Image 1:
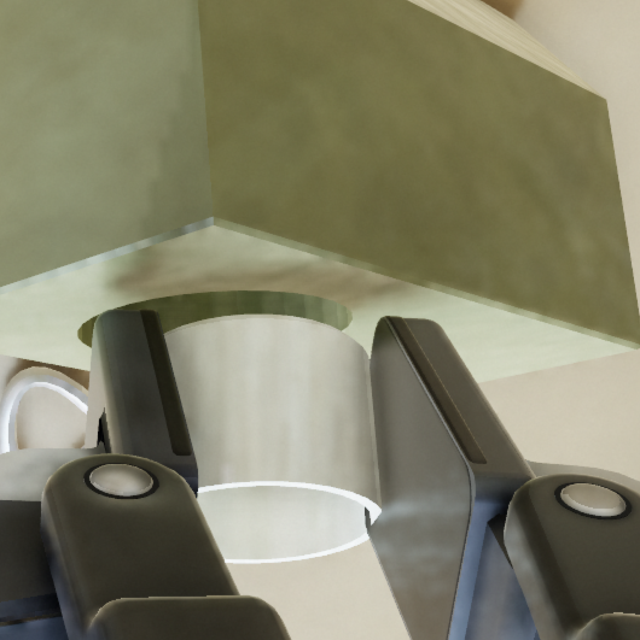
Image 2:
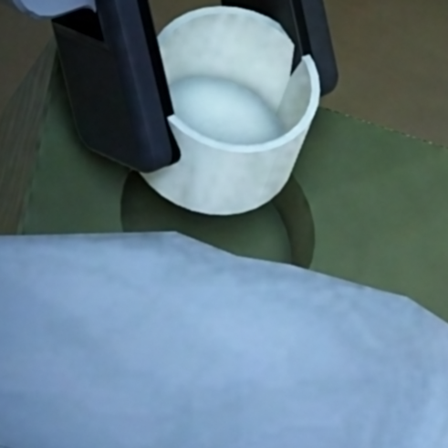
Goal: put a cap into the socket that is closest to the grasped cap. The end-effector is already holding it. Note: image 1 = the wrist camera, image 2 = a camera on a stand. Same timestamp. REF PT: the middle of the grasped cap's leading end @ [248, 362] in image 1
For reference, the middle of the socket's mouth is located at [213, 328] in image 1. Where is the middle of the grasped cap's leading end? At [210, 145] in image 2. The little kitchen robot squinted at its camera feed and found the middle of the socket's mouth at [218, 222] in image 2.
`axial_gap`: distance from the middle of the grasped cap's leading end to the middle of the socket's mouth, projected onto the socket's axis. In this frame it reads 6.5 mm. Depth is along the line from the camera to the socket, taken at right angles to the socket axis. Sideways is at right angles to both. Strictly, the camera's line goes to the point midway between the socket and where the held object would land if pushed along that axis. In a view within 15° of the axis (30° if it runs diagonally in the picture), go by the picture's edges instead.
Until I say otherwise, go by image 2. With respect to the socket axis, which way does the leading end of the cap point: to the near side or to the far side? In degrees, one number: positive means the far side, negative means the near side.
-1
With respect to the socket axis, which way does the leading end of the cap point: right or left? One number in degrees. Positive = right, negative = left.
11
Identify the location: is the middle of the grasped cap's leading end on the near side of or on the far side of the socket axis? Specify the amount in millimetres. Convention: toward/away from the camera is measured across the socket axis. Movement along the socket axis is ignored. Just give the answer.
6 mm to the far side
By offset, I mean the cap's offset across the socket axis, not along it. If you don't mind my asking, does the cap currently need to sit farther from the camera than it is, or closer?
closer
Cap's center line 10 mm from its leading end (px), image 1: [253, 448]
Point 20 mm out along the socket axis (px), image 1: [226, 499]
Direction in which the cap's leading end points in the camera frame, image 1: [0.01, -0.88, 0.48]
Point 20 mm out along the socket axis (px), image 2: [264, 171]
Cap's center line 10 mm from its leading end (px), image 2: [222, 110]
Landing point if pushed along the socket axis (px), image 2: [196, 162]
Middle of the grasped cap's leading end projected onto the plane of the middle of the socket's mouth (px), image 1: [243, 304]
